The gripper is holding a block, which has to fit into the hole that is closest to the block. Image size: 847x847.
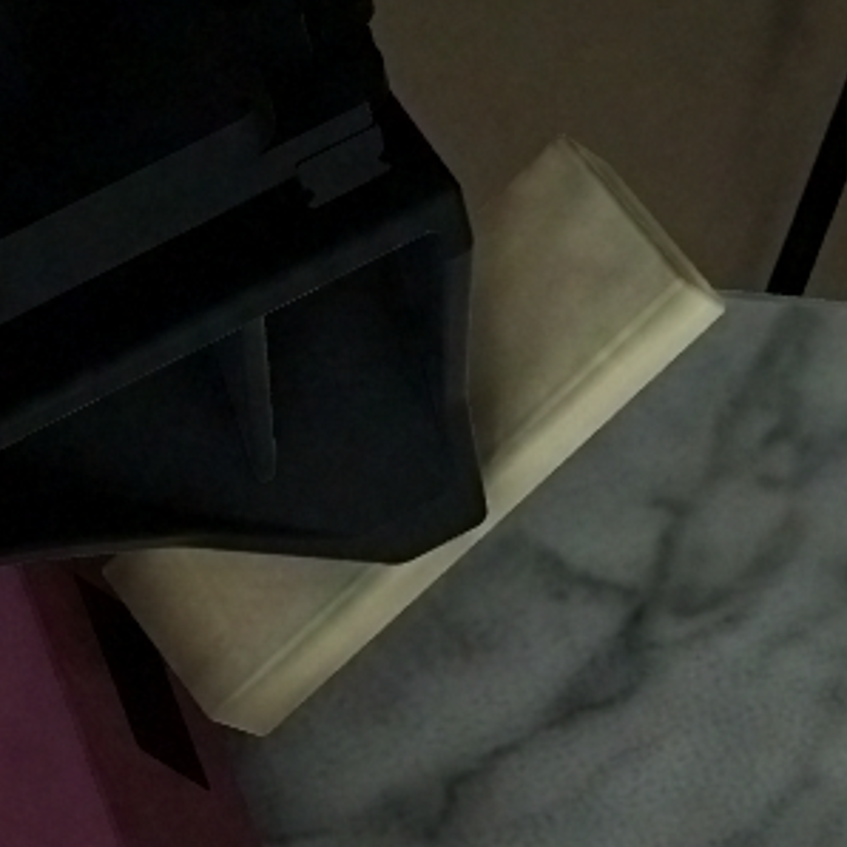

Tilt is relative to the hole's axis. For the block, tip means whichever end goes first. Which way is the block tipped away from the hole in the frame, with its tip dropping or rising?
dropping

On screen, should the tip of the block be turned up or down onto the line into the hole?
up

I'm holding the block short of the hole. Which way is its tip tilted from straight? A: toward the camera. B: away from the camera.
A
